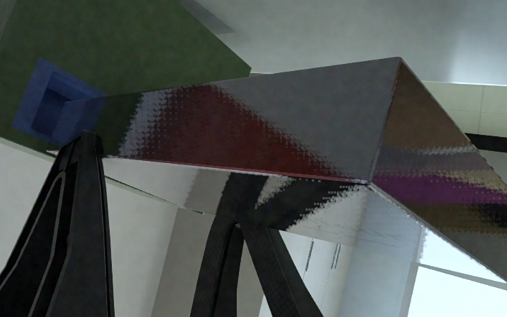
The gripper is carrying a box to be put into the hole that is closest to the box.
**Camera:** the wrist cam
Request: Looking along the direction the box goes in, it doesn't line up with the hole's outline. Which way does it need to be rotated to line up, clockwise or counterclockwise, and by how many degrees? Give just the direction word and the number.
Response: counterclockwise 1.6
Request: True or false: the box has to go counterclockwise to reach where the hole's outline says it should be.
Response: True.
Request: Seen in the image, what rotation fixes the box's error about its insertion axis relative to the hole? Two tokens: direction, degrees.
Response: anticlockwise 1.6
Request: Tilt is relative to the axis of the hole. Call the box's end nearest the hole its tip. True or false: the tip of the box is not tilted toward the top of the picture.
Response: True
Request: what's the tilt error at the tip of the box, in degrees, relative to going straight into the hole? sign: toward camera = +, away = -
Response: -6.9°
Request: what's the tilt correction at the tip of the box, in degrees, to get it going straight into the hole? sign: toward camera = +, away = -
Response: +6.9°
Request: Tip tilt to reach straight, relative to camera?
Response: 6.9° toward the camera.
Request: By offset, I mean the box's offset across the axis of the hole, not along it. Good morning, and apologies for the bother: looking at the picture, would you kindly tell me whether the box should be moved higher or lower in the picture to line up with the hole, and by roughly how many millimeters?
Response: Higher, by 7.4 mm
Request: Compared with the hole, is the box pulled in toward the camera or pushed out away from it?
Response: Pushed out
